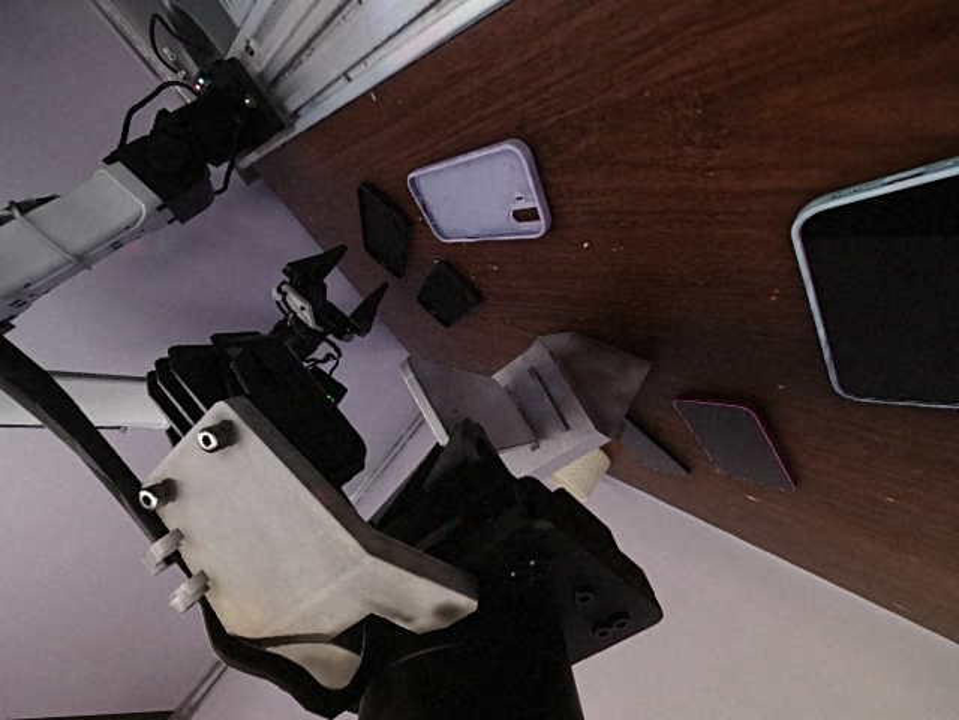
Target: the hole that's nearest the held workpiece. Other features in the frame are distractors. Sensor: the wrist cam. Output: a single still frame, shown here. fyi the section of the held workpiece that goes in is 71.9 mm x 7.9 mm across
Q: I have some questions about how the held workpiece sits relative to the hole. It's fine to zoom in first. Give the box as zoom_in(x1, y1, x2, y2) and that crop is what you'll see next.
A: zoom_in(310, 250, 580, 520)
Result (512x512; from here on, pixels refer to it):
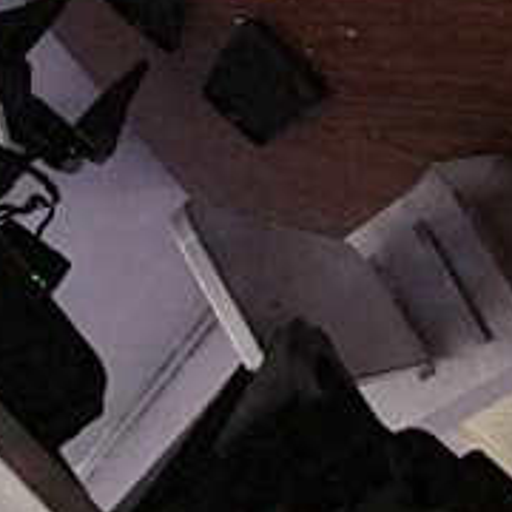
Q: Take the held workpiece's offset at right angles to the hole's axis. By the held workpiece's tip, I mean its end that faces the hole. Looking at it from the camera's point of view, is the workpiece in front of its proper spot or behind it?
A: behind
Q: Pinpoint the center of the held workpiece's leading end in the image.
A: [387, 304]
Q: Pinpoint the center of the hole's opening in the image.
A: [397, 313]
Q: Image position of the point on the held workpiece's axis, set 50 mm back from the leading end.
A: [348, 301]
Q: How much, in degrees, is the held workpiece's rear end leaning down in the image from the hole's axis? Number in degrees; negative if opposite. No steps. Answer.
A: 7
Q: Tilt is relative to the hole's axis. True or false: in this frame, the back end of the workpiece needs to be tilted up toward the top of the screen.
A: True
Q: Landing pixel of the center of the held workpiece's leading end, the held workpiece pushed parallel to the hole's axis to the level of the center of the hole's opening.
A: [394, 307]
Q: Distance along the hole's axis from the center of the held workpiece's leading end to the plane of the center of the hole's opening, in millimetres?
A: Unclear from this far: roughly 0 to 32 mm. A closer look would help.
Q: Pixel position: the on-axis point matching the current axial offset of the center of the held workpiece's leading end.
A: [390, 310]
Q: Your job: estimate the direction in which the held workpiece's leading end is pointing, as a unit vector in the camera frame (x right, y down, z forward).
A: [0.42, 0.16, 0.89]
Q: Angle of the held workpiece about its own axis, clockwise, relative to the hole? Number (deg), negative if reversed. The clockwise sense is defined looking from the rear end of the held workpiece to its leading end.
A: -4
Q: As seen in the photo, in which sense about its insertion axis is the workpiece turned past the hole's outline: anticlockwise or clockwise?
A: anticlockwise
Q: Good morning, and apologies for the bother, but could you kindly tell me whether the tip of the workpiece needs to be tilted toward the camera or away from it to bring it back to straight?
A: Toward
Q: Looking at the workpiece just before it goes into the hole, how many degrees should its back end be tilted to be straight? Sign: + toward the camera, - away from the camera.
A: -13°
